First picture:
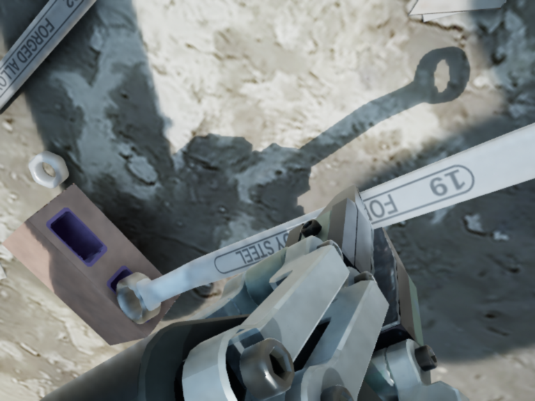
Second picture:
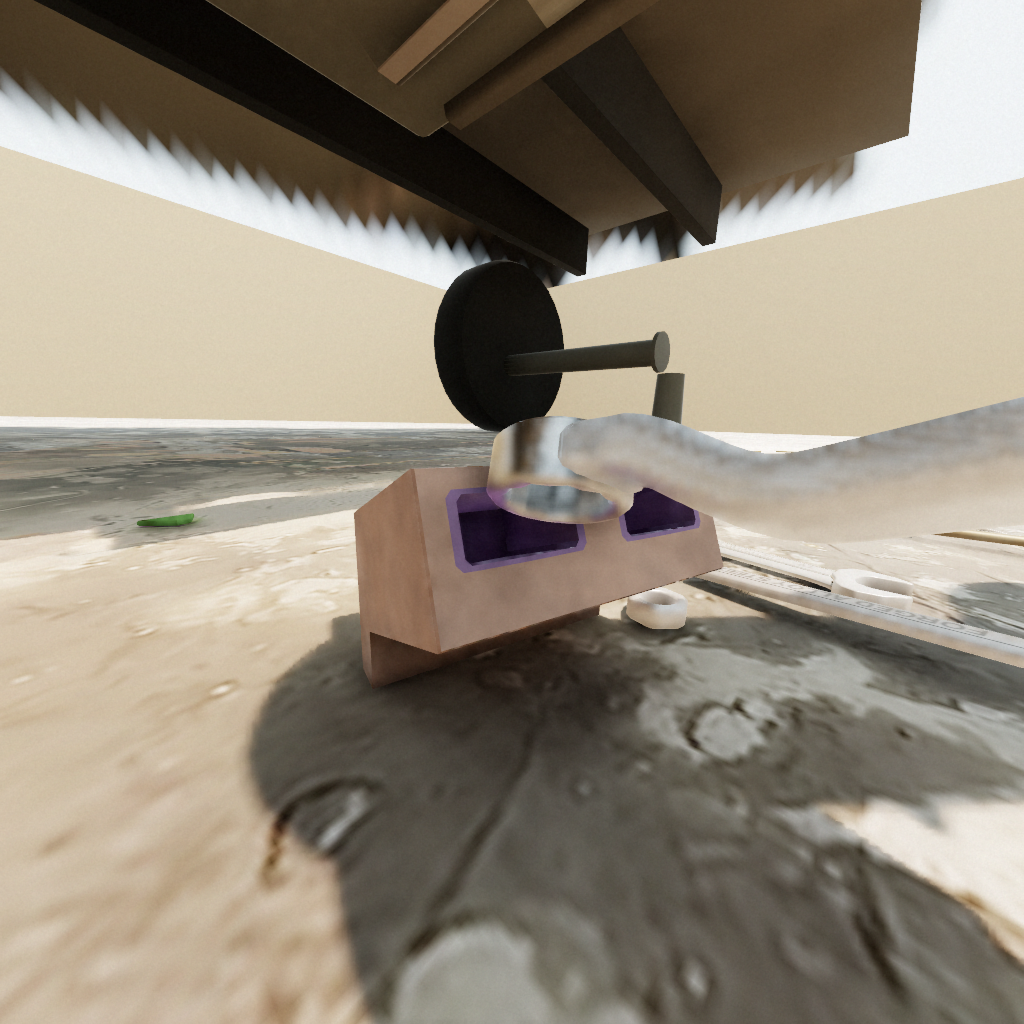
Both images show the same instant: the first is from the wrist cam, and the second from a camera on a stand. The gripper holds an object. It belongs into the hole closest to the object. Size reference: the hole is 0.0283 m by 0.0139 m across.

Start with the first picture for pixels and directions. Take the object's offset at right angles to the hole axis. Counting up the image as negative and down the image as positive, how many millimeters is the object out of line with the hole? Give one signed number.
+2.5 mm

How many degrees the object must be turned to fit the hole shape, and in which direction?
20° counterclockwise

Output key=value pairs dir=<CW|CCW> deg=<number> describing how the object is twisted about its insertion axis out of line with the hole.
dir=CW deg=20

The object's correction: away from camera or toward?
Away from the camera.

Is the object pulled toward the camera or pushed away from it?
pulled
